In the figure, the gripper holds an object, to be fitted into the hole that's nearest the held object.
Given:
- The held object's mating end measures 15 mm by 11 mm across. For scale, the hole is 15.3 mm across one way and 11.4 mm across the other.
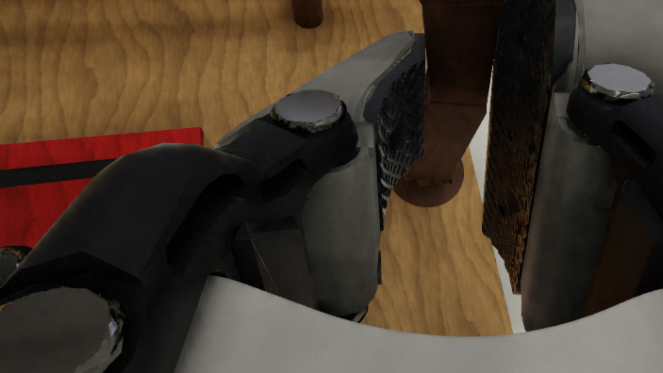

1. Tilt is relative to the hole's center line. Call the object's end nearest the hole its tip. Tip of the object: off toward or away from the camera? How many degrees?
Away, 5°
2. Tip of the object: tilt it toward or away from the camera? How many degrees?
Toward, 5°
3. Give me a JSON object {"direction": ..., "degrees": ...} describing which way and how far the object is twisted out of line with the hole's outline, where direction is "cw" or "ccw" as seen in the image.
{"direction": "cw", "degrees": 12}
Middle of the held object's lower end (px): (427, 166)
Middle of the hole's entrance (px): (426, 170)
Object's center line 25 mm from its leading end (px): (436, 142)
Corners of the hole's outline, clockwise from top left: (401, 157), (444, 153), (450, 183), (406, 188)
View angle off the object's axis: 19°
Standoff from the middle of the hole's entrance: 3 mm
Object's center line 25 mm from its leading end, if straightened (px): (438, 136)
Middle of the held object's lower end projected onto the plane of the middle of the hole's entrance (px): (426, 170)
